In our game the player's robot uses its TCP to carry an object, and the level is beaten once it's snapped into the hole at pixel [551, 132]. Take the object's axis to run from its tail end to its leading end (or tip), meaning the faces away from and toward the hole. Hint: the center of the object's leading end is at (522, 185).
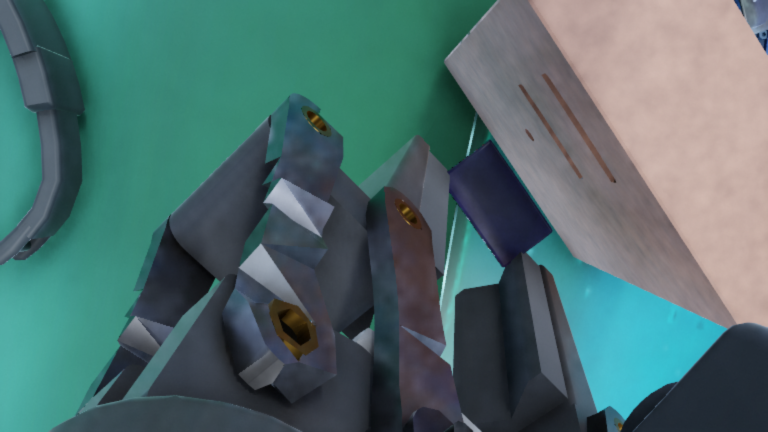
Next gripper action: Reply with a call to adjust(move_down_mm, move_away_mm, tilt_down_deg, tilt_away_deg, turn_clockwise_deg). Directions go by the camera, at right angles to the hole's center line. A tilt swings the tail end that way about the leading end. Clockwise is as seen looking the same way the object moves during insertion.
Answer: adjust(-6.9, 8.1, -2, 0, -5)
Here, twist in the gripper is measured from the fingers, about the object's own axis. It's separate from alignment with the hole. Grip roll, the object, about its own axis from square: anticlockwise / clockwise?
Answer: anticlockwise
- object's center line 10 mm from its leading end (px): (488, 210)
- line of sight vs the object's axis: 80 degrees
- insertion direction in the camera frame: [0.82, -0.57, -0.02]
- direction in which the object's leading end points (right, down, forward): [0.81, -0.59, -0.01]
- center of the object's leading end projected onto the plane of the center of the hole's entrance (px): (574, 150)
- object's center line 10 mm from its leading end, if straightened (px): (488, 209)
